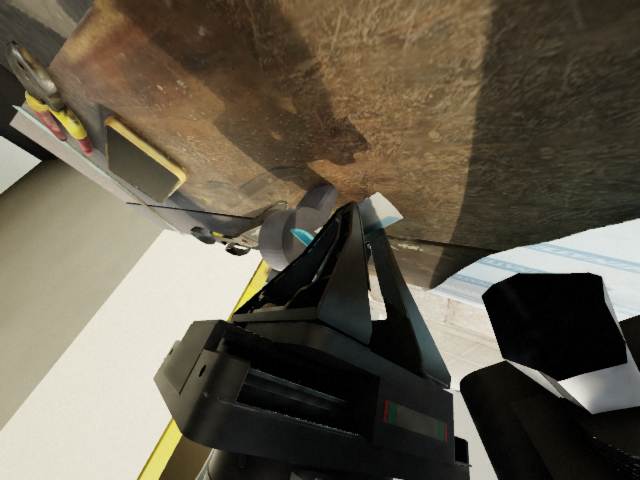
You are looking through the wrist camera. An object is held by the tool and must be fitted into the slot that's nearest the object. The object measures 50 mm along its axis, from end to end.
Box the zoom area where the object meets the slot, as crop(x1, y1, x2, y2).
crop(230, 140, 410, 320)
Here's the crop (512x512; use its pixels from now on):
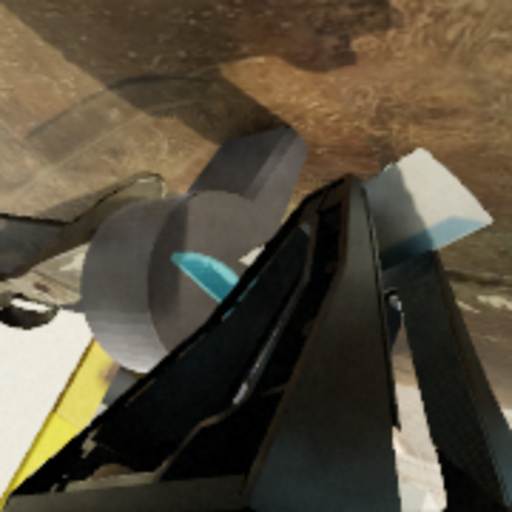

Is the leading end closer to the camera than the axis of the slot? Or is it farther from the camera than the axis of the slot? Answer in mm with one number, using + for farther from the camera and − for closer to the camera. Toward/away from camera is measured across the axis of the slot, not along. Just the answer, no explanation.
8.7

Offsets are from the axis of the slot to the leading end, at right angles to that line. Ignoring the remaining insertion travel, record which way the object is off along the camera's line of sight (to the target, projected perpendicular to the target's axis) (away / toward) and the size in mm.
Away, 8.7 mm

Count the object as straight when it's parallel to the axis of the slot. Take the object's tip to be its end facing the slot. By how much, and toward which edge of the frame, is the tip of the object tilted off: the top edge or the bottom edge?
21° toward the bottom edge

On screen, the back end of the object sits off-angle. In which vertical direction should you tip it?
Down

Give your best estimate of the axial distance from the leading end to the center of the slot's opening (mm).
7.8 mm

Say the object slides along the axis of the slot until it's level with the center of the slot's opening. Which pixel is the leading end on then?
(252, 283)

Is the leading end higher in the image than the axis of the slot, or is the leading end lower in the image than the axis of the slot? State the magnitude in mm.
higher, 0.5 mm

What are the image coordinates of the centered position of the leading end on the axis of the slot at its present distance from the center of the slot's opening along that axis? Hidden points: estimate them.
(248, 286)

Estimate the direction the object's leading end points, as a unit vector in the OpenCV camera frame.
[-0.65, 0.37, 0.66]

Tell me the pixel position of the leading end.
(275, 283)

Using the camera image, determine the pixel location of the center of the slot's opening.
(225, 286)

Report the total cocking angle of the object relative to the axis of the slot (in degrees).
21°
